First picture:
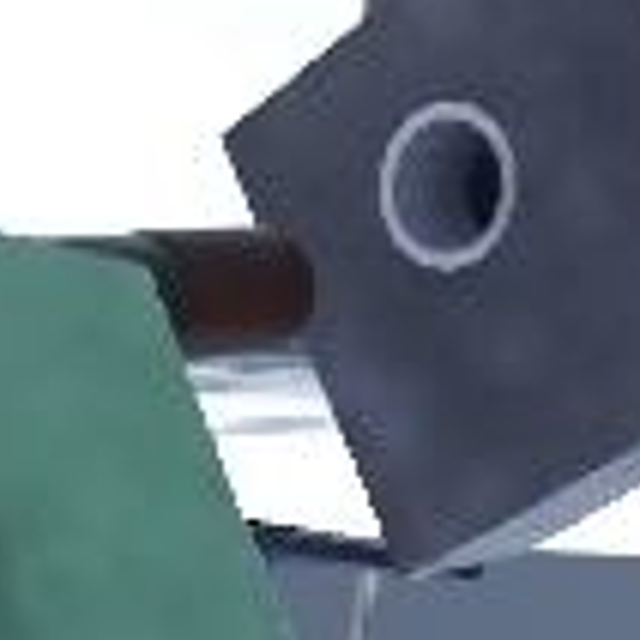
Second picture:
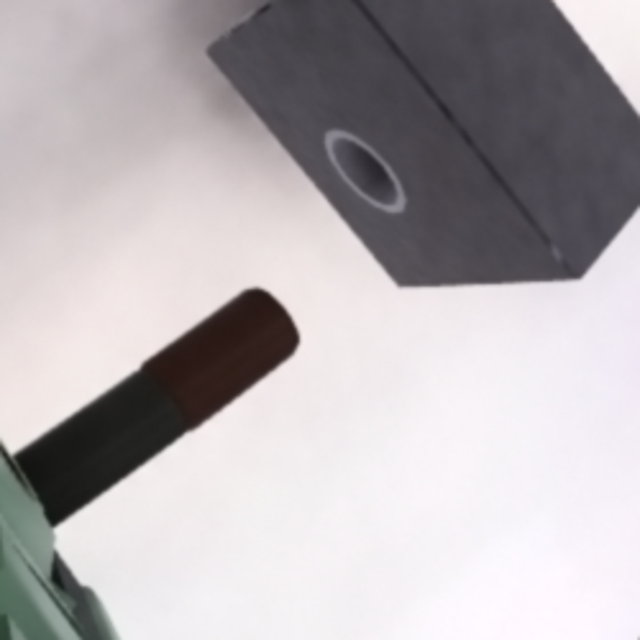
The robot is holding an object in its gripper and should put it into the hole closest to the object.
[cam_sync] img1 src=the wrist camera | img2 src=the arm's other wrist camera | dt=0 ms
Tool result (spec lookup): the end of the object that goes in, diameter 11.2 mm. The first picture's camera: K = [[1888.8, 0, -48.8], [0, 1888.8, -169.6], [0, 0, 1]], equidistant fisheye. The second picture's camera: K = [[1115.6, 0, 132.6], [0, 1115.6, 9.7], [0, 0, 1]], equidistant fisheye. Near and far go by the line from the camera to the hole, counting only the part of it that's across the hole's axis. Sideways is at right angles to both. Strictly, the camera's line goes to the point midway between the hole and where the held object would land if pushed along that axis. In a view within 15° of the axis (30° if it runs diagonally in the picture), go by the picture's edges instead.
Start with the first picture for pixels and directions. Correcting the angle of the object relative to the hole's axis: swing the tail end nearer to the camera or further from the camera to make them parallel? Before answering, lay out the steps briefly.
If it were straight, the object would be seen about 41° from end-on
It's seen about 31° from end-on
Its tail end leans 41 - 31 = 10° nearer to the camera, so its leading end points further from the camera
Answer: further
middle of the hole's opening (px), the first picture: [446, 185]
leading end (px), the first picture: [266, 288]
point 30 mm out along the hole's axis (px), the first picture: [241, 176]
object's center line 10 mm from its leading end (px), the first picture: [203, 294]
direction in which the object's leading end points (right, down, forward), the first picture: [0.65, 0.15, 0.74]
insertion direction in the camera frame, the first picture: [0.77, 0.16, 0.62]
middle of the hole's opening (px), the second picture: [364, 171]
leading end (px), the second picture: [276, 316]
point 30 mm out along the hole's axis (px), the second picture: [221, 306]
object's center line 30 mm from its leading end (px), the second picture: [99, 445]
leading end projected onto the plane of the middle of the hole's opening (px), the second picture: [407, 188]
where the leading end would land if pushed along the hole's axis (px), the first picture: [449, 284]
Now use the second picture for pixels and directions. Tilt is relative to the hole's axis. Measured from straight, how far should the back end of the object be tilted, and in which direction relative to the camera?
8°, away from the camera
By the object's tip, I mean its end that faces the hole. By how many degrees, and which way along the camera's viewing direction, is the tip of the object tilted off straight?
8° away from the camera
